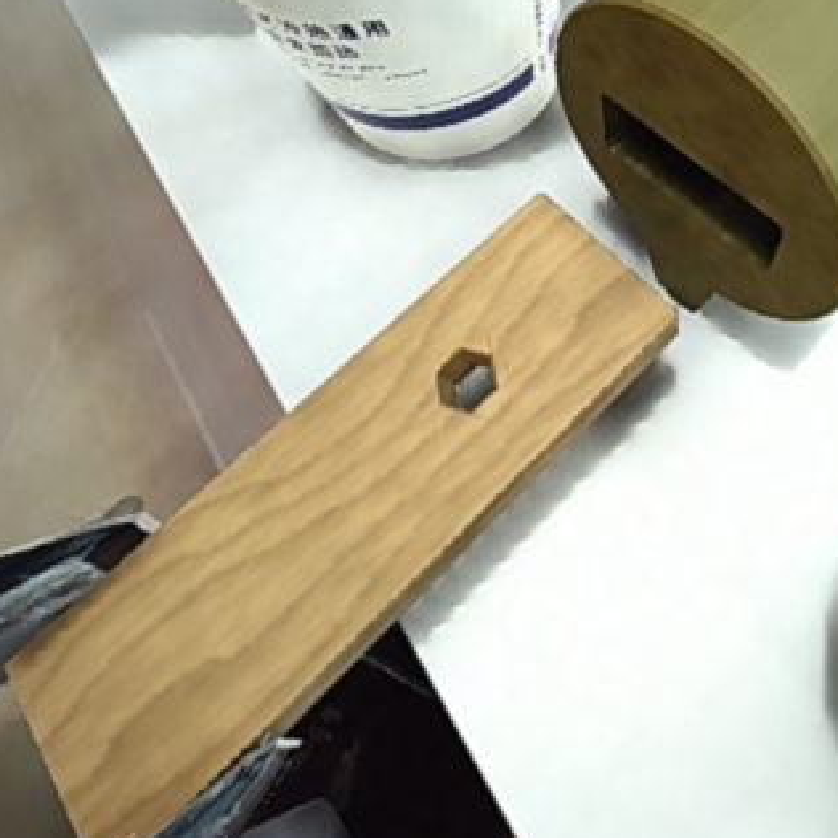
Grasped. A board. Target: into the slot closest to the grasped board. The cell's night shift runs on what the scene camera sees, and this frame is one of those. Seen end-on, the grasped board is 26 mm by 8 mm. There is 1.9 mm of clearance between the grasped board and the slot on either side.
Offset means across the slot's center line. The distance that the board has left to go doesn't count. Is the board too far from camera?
Yes

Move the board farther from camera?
No

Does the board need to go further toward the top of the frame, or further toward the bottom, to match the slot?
Further toward the top

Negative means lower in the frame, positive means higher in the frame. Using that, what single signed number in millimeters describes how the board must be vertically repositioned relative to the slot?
+1 mm

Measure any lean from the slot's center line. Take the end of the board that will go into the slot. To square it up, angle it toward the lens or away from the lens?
Away from the lens
